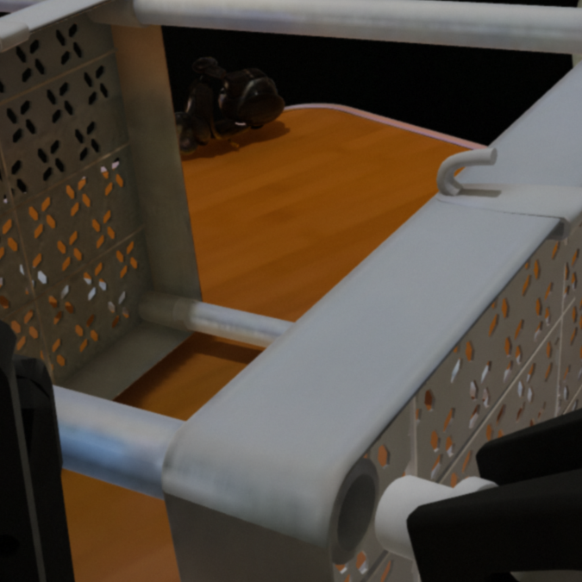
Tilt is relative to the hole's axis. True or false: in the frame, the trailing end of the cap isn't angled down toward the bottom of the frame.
False
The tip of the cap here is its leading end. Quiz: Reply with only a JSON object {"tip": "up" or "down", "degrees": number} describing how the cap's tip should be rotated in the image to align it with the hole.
{"tip": "down", "degrees": 2}
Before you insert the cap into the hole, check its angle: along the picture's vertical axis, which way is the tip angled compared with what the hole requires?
Up
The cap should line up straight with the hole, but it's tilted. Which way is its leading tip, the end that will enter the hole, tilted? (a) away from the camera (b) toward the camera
a
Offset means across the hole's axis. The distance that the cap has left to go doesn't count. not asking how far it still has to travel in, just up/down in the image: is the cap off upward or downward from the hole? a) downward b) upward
b
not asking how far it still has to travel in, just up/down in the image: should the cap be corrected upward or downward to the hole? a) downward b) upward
a
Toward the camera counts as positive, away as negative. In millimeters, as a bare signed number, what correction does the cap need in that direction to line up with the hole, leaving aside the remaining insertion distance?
-2
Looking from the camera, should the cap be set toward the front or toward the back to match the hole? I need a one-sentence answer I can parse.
It should be set toward the back.
